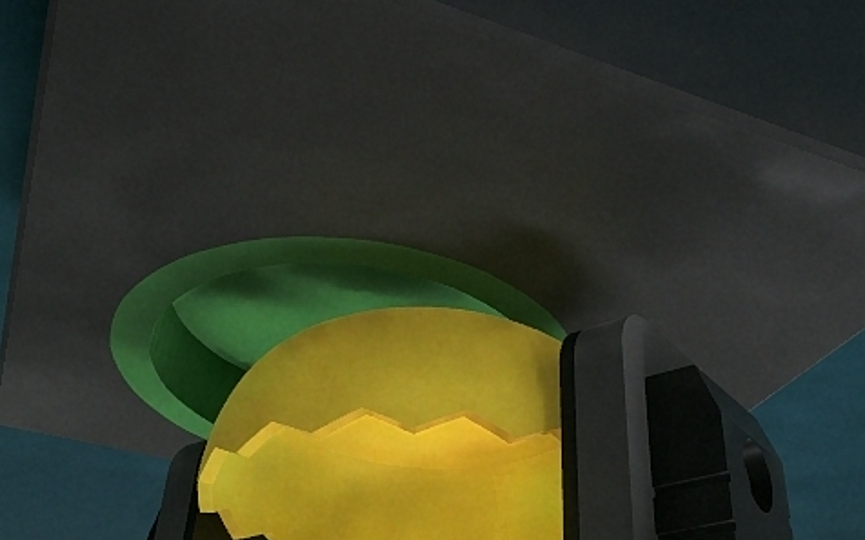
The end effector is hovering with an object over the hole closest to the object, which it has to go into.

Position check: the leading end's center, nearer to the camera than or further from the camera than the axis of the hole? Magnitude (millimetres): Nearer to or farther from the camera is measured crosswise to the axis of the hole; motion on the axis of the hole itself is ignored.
Nearer, 16.9 mm
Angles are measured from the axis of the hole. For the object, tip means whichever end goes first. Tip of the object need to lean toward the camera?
No
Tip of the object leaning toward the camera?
Yes
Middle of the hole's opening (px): [349, 376]
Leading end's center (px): [432, 369]
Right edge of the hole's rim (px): [540, 393]
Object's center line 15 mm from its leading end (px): [425, 494]
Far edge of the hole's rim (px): [345, 460]
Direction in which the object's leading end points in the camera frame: [0.02, -0.83, 0.56]
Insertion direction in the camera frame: [0.03, -0.79, 0.61]
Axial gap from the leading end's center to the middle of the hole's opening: 7.4 mm
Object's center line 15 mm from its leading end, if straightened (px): [423, 491]
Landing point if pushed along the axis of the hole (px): [436, 315]
